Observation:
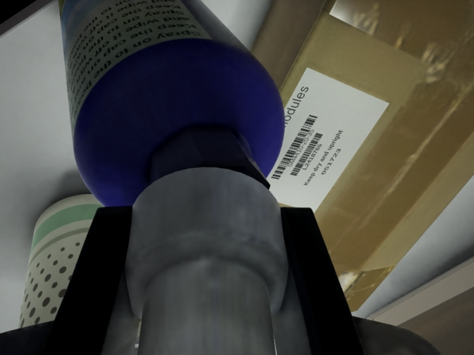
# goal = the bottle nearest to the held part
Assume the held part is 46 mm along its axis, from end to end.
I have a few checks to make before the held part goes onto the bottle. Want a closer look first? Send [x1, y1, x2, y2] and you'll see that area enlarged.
[60, 75, 340, 355]
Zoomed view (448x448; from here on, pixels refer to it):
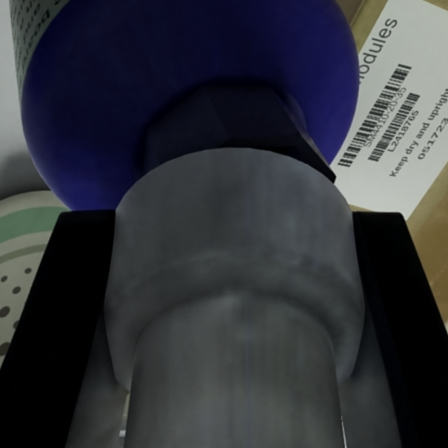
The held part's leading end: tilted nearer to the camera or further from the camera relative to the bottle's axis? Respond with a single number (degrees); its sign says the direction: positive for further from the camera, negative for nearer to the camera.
5
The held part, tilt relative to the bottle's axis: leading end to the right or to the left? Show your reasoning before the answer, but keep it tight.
Leading end at [234, 242]
20 mm back along its center line: [235, 389]
If it were straight, that would be at [294, 380]
The difference has a component of 57.3 px to the left
At about 10.43 px/mm, that's 57.3 / 10.43 = 5.5 mm
Its rear end leans asin(5.5 / 20) = 16° that way, so its leading end points to the right
Answer: right
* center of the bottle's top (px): [250, 209]
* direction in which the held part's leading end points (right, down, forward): [-0.06, -0.62, 0.78]
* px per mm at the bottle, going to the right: 8.0
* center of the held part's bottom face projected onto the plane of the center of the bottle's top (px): [224, 217]
